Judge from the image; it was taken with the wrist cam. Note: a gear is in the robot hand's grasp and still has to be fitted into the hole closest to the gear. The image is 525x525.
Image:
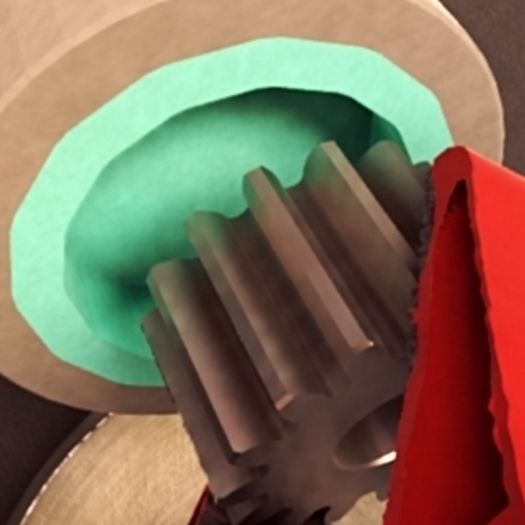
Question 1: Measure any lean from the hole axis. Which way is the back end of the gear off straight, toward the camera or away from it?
Away from the camera, by 4.5°.

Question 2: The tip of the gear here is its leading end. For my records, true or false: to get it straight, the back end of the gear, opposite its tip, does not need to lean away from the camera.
True

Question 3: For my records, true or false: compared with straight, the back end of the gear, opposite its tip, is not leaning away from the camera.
False

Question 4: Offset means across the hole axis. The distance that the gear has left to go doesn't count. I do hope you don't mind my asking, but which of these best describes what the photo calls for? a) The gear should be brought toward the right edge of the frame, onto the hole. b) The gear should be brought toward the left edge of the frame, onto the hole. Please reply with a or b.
b

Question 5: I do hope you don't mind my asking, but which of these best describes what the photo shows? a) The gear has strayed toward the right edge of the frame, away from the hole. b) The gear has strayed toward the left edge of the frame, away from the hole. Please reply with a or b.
a

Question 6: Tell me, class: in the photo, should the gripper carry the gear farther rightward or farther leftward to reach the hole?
It should carry it farther leftward.

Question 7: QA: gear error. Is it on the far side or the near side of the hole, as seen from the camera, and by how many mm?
Far side, 1.1 mm

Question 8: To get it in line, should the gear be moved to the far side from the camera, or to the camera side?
To the camera side, 1.1 mm.

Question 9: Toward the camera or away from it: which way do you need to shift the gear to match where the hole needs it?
Toward

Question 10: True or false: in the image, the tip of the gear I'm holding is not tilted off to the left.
False
